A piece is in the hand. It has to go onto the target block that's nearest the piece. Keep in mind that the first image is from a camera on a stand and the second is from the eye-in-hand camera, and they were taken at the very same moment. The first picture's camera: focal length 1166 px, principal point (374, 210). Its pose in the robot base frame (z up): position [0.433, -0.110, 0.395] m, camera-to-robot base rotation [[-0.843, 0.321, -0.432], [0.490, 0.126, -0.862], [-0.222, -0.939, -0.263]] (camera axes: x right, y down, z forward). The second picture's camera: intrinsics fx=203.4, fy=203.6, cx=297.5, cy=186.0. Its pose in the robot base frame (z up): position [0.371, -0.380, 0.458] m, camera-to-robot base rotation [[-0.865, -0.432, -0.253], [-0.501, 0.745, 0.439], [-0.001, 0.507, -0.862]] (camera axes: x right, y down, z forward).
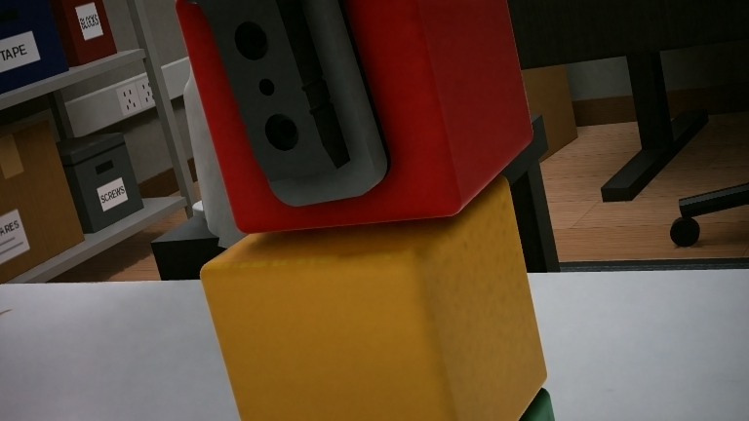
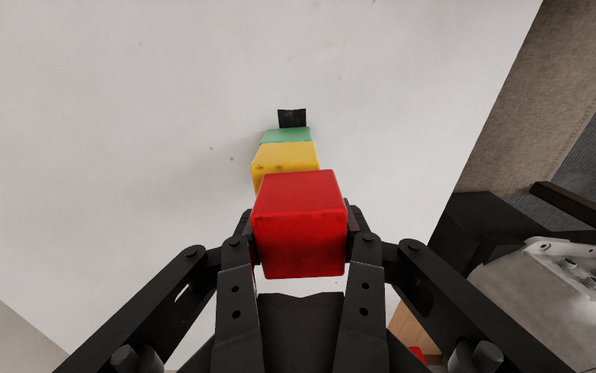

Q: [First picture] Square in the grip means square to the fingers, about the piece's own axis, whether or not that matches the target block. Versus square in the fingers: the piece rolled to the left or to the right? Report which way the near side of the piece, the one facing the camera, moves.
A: right
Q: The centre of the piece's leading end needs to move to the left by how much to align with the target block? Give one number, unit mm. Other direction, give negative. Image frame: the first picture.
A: 8.1
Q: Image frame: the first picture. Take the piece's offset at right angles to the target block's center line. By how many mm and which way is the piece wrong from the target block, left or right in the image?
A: 8.1 mm right
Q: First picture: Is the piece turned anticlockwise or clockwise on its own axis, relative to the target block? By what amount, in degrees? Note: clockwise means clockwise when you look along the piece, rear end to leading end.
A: 2 degrees anticlockwise
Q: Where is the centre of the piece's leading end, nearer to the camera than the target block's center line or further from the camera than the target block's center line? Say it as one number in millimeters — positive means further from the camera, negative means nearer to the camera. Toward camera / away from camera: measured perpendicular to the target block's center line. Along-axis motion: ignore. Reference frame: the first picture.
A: 6.6
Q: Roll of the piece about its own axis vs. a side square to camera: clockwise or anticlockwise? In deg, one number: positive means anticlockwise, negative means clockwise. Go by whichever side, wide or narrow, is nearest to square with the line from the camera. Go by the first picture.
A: -28
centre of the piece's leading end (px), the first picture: (391, 188)
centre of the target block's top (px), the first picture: (356, 216)
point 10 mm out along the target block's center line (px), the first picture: (344, 168)
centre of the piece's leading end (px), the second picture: (300, 199)
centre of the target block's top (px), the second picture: (287, 194)
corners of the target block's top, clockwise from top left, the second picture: (249, 166), (319, 163), (319, 218), (259, 220)
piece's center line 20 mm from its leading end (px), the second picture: (301, 217)
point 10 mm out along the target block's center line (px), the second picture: (286, 202)
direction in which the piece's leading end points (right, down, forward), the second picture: [0.01, -0.50, 0.86]
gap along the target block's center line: 2.2 mm
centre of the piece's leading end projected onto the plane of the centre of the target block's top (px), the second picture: (300, 198)
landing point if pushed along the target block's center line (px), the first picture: (394, 198)
